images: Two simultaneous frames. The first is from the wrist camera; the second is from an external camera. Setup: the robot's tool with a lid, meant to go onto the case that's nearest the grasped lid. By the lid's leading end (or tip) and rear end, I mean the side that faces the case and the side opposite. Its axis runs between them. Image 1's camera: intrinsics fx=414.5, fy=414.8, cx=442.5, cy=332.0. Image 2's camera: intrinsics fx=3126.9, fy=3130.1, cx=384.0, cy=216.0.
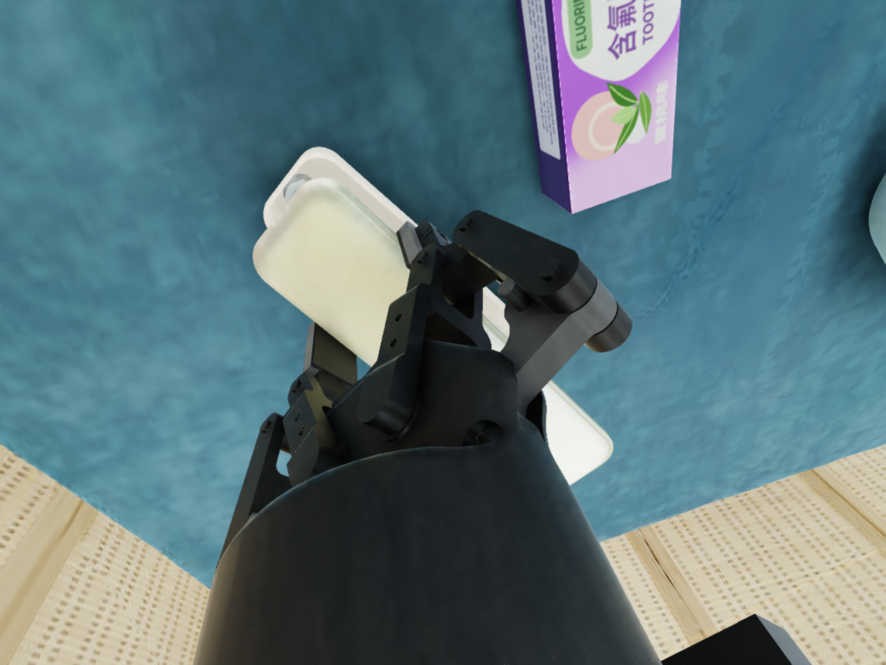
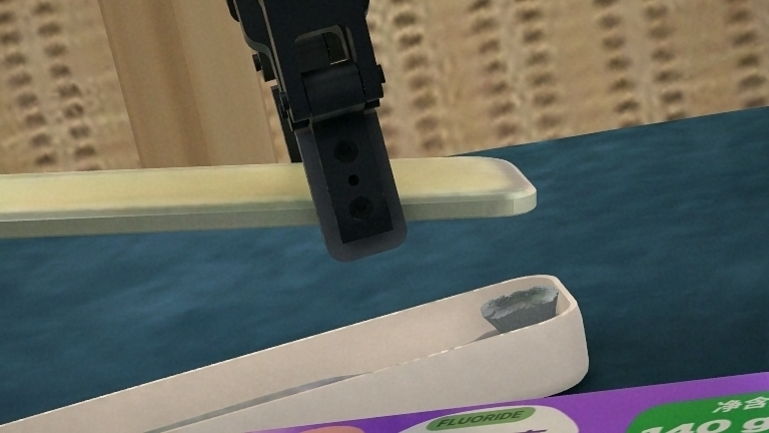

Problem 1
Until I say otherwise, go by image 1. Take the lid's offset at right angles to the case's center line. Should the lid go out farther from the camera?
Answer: No
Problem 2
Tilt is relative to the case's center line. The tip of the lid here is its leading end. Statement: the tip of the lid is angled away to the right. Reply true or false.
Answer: true
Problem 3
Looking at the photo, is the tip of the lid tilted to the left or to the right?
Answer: To the right.
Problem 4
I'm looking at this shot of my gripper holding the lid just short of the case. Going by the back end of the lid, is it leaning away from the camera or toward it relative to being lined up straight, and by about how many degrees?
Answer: Toward the camera, 12°
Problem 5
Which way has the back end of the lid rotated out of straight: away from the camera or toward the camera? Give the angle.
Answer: Toward the camera, 12°
